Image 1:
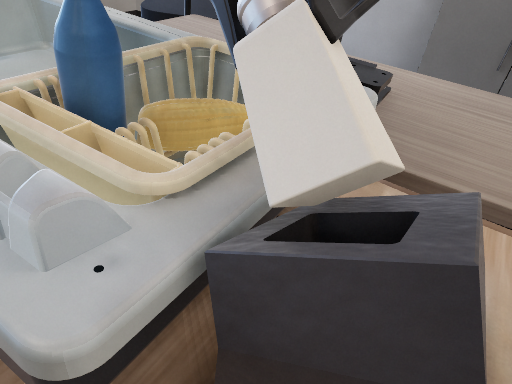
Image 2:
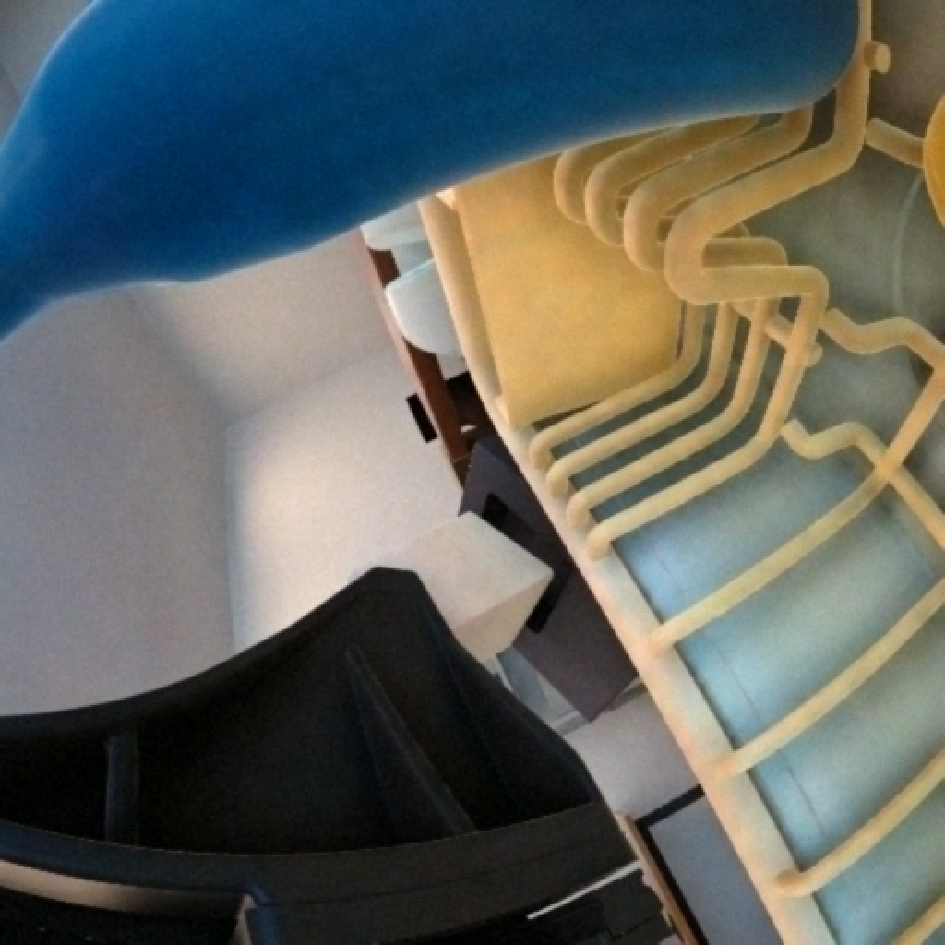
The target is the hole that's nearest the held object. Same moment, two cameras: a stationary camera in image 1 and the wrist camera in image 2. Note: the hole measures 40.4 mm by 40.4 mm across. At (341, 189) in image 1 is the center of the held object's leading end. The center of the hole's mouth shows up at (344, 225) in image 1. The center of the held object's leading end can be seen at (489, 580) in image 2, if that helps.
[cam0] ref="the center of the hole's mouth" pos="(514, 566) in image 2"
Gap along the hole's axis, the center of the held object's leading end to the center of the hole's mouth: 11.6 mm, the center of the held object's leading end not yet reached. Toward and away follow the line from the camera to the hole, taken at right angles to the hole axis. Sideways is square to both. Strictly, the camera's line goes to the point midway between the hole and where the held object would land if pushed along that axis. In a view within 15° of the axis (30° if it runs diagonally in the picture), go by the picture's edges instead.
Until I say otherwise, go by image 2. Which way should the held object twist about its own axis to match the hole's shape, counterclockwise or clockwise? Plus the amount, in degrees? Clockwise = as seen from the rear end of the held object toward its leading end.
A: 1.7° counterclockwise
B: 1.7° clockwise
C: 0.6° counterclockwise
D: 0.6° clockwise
B
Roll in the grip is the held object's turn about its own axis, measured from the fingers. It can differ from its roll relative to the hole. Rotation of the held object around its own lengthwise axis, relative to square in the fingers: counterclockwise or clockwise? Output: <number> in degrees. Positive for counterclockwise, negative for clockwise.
+2.5
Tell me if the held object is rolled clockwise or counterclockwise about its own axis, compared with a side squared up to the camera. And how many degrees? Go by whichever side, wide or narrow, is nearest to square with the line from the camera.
counterclockwise, 26.4°
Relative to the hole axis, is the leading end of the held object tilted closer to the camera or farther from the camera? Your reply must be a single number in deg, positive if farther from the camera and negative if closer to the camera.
+19.8
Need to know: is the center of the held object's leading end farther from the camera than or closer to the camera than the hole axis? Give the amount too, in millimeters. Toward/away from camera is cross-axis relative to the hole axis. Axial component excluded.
farther, 0.3 mm
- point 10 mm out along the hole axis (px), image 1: (341, 194)
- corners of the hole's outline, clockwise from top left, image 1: (259, 240), (311, 213), (420, 211), (398, 244)
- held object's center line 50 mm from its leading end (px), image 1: (290, 53)
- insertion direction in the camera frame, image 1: [0.13, 0.99, 0.11]
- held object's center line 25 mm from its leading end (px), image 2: (445, 605)
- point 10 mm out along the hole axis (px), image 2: (494, 578)
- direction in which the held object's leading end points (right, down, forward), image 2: [0.55, -0.12, 0.82]
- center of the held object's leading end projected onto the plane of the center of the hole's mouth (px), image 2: (514, 566)
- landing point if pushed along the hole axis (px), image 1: (345, 225)
